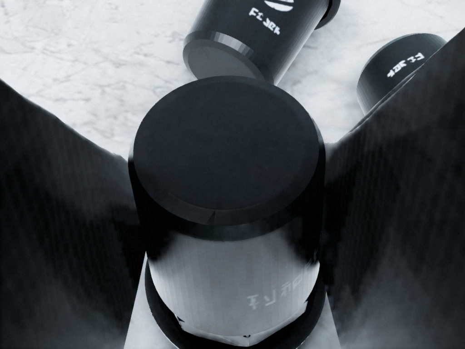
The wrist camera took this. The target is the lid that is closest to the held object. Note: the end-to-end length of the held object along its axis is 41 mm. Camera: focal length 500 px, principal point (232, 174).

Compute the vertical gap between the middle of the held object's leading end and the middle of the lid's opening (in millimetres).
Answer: 3.2 mm
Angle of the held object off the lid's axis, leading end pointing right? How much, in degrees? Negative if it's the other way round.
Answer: 6
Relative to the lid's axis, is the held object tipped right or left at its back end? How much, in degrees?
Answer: Left, 6 degrees
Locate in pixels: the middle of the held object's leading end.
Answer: (235, 267)
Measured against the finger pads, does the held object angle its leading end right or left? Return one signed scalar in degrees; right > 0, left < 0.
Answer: -1
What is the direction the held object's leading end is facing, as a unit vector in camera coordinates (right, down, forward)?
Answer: [0.04, 0.55, 0.84]
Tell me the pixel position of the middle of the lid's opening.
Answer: (236, 272)
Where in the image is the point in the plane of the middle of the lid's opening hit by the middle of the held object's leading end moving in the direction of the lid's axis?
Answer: (234, 273)
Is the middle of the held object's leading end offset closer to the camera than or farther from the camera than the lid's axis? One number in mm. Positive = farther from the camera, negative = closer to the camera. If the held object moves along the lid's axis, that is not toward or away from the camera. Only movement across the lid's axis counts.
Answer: -0.2
